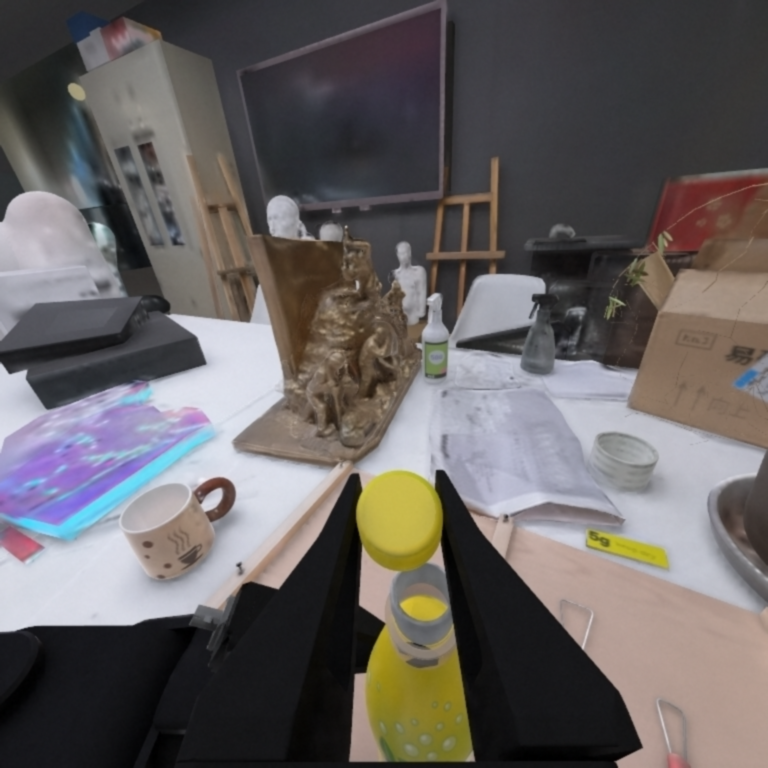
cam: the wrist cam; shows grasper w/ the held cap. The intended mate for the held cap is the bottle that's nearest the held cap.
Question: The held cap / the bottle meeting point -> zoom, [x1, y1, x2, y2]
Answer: [300, 440, 560, 700]
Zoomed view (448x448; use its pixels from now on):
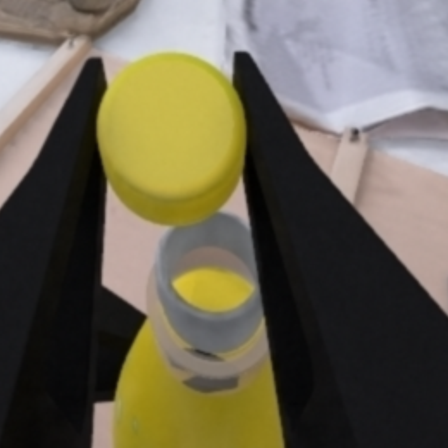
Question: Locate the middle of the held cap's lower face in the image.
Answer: (172, 147)
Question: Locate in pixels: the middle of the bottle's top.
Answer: (211, 258)
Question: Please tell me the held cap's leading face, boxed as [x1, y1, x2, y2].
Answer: [103, 79, 244, 227]
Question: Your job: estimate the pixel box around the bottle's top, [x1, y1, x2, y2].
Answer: [157, 206, 267, 320]
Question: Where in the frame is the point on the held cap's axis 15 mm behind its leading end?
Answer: (170, 123)
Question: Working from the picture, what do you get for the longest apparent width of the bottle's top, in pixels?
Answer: 116 px
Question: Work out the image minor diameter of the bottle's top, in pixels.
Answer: 107 px
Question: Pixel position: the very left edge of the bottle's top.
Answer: (156, 258)
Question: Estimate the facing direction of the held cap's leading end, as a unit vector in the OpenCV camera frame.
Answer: [0.07, 0.65, 0.76]
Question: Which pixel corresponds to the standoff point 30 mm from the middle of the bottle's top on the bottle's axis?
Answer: (209, 173)
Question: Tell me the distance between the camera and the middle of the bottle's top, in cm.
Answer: 15.2 cm
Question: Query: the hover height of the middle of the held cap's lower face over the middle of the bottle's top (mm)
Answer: 27 mm
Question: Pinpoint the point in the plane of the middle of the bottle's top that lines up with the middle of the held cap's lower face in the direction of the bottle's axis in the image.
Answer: (178, 222)
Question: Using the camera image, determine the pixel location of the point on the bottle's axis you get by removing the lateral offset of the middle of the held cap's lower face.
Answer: (210, 181)
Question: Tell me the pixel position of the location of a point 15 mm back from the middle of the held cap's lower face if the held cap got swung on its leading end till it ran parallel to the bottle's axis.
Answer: (169, 98)
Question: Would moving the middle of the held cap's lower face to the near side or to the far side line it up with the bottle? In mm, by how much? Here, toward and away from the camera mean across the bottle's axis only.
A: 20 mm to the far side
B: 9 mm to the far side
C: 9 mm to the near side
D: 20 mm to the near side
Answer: C
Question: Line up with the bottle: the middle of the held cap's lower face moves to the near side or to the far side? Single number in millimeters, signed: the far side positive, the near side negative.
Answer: -9
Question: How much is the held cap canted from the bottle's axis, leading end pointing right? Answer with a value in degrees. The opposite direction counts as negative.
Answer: -0.5
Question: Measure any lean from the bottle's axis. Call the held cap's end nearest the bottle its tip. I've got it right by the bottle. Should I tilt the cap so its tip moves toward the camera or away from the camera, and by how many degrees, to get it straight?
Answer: Tip toward the camera, 21.3°
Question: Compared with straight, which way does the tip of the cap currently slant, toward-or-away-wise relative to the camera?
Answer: Away from the camera
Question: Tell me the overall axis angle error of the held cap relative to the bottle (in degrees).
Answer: 21.3°
